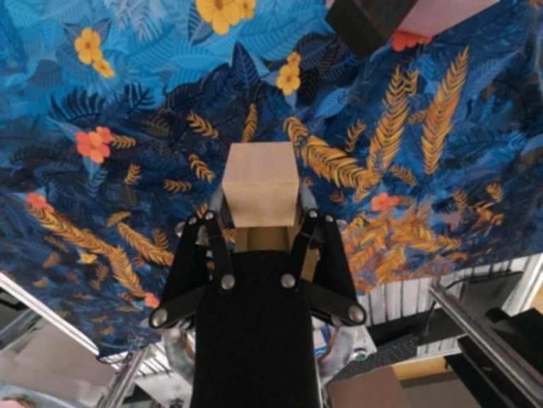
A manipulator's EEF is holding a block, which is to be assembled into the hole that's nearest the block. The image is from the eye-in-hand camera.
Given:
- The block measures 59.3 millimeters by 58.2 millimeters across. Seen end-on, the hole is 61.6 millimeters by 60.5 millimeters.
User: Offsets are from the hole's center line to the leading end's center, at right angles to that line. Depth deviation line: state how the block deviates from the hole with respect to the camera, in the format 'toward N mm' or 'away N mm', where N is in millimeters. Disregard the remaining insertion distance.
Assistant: away 5.7 mm
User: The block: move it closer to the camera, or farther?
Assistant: Closer
